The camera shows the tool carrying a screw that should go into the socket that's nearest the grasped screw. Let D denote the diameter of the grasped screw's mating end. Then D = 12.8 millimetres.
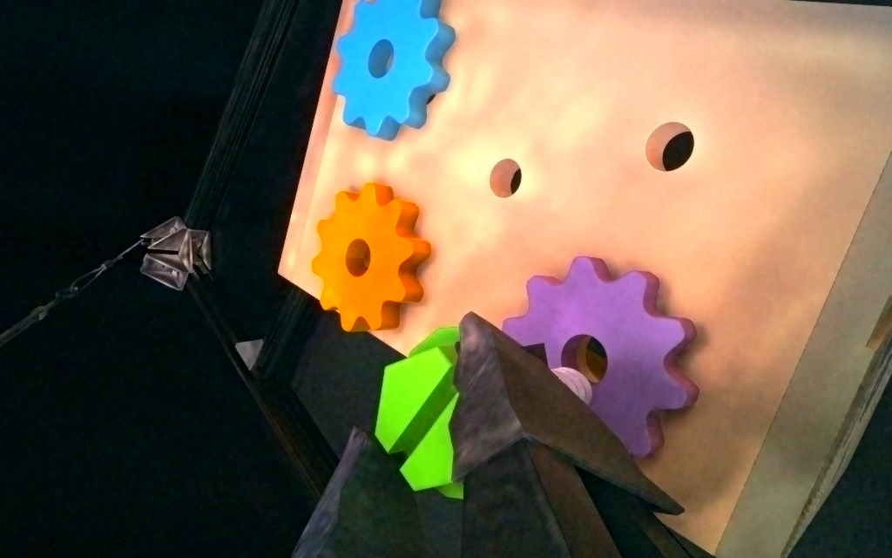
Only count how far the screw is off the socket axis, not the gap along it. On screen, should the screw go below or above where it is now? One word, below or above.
above
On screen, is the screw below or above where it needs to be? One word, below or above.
below
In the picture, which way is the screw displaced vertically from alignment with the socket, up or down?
Down
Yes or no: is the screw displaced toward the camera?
No
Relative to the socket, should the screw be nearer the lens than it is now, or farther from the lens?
Nearer
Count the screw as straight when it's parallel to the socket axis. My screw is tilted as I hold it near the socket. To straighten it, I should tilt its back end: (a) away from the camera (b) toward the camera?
a
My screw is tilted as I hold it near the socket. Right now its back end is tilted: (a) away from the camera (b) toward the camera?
b
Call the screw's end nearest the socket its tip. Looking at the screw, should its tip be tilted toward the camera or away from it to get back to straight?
toward
